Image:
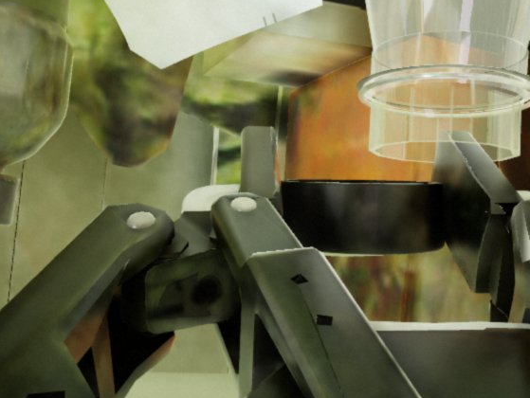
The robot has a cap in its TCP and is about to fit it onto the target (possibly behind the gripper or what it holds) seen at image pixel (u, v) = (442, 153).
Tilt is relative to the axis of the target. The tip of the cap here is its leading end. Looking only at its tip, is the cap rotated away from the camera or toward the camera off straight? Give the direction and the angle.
Toward the camera, 9°
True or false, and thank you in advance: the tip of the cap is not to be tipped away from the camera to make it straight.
False
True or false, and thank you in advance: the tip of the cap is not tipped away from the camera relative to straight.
True
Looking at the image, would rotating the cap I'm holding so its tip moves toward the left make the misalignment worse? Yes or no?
Yes
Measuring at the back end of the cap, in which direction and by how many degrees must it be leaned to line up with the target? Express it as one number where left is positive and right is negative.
+3°
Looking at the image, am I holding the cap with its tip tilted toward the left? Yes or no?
Yes
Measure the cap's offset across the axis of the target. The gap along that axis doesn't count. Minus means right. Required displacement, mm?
-18.7 mm
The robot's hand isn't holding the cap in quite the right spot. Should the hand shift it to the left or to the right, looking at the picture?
It should shift it to the right.
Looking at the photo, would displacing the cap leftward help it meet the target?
No
